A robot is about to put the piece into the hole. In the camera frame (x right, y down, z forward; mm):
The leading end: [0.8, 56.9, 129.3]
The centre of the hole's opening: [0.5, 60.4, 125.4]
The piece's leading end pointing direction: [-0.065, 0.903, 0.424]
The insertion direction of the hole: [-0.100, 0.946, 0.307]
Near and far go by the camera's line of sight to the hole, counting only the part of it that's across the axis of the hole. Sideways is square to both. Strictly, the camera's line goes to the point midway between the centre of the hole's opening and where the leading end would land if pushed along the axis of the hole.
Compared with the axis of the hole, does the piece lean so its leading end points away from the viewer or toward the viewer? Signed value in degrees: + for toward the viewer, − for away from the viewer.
-7

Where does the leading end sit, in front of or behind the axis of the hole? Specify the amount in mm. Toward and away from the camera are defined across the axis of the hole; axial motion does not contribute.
Behind, 4.8 mm

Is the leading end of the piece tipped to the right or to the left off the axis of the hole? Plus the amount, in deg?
Right, 1°
